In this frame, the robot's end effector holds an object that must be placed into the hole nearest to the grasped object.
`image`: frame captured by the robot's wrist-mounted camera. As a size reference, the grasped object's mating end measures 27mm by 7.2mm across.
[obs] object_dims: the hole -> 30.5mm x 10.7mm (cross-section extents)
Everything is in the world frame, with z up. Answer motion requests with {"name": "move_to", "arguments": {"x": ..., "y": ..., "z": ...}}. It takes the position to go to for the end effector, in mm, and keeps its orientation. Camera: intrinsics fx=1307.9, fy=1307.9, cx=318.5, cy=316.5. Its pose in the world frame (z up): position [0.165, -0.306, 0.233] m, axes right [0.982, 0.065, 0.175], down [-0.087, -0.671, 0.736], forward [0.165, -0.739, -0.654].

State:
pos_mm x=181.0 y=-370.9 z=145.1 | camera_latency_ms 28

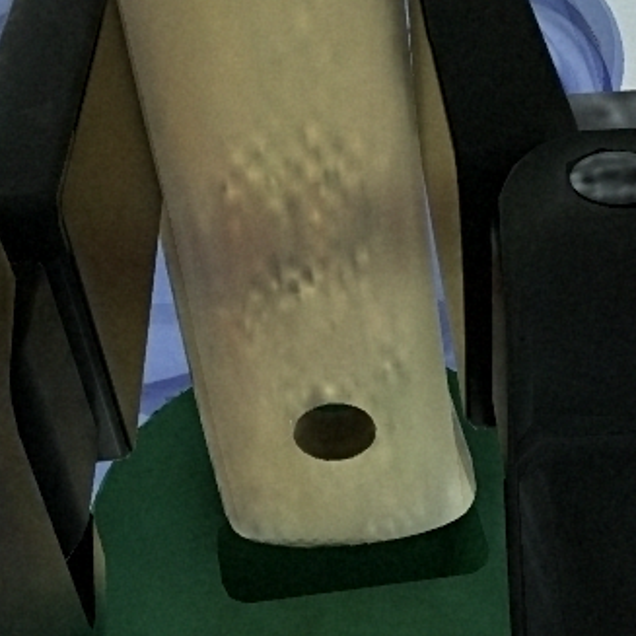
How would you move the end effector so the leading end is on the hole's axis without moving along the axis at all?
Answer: {"name": "move_to", "arguments": {"x": 180.8, "y": -370.9, "z": 145.6}}
